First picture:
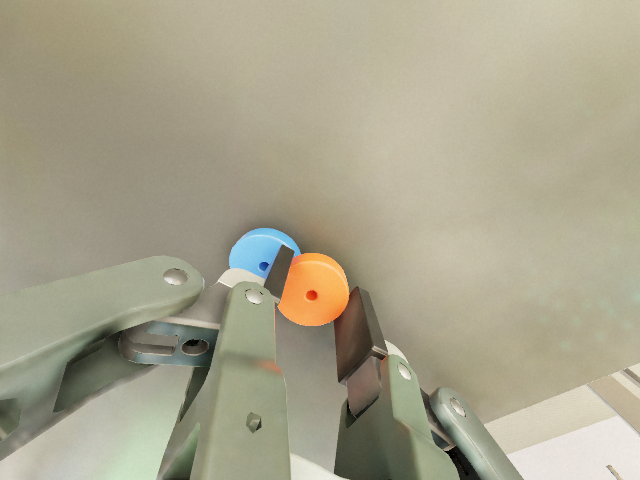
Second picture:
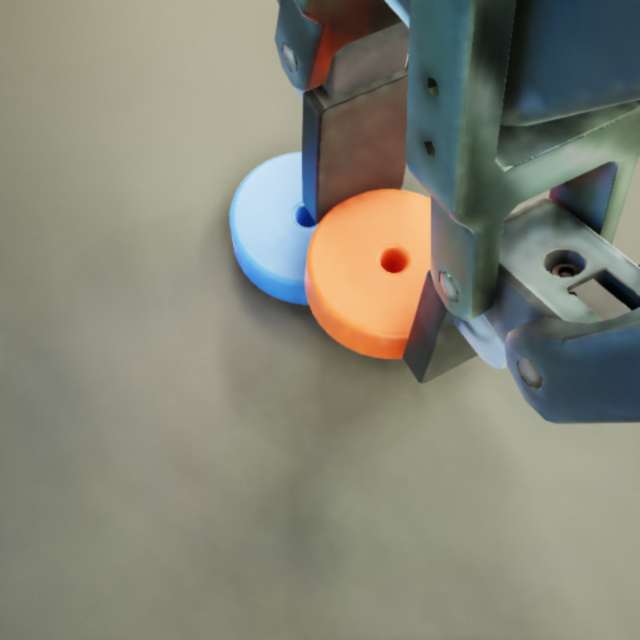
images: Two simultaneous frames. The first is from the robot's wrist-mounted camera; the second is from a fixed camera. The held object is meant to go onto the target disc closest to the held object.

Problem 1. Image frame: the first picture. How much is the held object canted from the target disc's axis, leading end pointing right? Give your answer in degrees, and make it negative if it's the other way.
-1

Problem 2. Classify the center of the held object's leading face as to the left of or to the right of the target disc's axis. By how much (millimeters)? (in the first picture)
right, 24.8 mm

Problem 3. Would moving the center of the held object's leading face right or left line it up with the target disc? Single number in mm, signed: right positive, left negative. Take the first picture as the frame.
-24.8

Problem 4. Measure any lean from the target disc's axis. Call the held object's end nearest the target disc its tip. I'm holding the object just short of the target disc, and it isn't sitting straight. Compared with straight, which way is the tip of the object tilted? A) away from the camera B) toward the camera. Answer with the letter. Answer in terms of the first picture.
A

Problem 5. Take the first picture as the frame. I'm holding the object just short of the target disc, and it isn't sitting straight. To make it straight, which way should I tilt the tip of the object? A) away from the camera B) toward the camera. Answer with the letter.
B

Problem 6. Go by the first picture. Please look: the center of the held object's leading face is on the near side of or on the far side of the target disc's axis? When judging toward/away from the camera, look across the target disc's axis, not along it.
far side

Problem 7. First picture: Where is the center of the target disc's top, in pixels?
(264, 267)

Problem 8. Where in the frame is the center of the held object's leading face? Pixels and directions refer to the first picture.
(312, 284)

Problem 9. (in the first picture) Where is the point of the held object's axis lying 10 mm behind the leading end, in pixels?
(311, 296)

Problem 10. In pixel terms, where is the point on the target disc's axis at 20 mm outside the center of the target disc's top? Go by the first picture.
(252, 292)

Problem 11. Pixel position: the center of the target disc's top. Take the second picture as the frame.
(307, 215)

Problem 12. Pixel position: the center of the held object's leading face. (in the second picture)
(386, 285)

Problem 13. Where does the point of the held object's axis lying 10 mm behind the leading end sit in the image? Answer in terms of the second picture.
(393, 260)

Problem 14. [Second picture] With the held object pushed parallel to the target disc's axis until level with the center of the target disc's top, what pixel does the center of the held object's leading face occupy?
(385, 289)

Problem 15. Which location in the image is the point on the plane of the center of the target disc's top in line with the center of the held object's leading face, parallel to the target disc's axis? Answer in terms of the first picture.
(312, 282)
